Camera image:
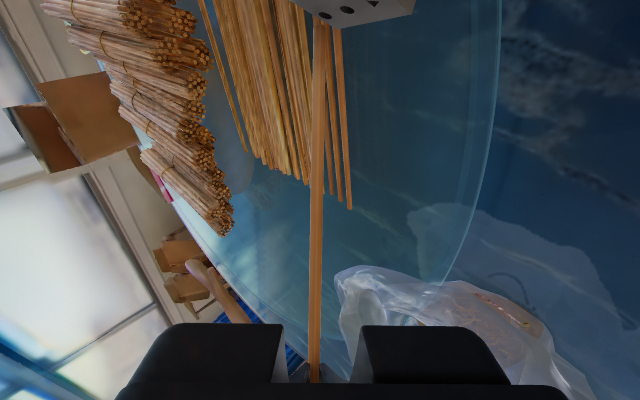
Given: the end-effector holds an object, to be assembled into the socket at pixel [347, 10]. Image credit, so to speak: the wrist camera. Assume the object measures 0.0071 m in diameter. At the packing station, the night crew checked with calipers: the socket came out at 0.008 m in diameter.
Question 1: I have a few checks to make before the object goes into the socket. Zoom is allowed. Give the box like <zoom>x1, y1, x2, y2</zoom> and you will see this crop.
<zoom>290, 0, 400, 110</zoom>
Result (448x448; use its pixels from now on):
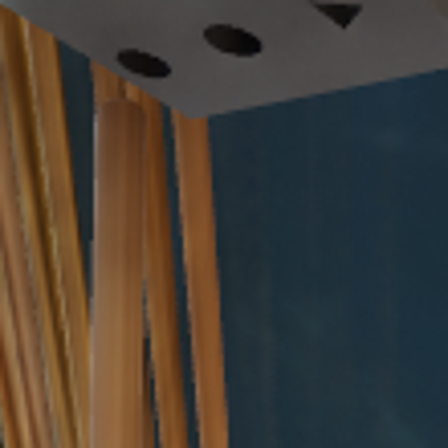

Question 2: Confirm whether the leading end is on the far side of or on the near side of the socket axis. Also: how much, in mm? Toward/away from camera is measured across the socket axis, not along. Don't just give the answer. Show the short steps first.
Leading end at (121,113), socket at (232,40)
Gap along the axis ≈ 8.8 mm
Pushed straight in, it lands at (136,46)
Its miss has a component of 33.1 px to the far side
Scale that way ≈ 3.24 px/mm
Offset = 33.1 / 3.24 = 10.2 mm
=> far side, 10.2 mm

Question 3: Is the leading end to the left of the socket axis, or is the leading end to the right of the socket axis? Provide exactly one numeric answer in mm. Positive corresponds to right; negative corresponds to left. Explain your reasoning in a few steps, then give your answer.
Leading end at (121,113), socket at (232,40)
Gap along the axis ≈ 8.8 mm
Pushed straight in, it lands at (136,46)
Its miss has a component of 92.5 px left
Scale that way ≈ 7.5 px/mm
Offset = 92.5 / 7.5 = 12.3 mm
=> -12.3

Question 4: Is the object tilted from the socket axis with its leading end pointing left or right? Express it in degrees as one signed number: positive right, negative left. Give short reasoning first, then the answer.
Leading end at (121,113)
30 mm back along its center line: (117,315)
If it were straight, that would be at (71,334)
The difference has a component of 42.4 px right
At about 7.23 px/mm, that's 42.4 / 7.23 = 5.9 mm
Its back end leans asin(5.9 / 30) = 11° that way, so its leading end points left
=> -11

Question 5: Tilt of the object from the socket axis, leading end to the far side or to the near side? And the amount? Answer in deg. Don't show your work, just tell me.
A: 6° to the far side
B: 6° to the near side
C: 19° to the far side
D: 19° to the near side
C

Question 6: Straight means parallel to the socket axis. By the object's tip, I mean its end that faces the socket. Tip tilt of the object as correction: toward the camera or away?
As correction, the tip should be tilted 19° toward the camera.

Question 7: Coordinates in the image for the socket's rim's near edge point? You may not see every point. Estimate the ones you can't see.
(237,27)

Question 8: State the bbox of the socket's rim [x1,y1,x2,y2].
[203, 24, 262, 56]

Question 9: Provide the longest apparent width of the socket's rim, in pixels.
61 px

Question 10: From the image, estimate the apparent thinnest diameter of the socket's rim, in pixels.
27 px

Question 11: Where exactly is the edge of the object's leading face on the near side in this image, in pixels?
(122,95)

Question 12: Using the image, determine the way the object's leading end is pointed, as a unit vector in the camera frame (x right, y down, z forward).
[0.02, -0.99, 0.14]
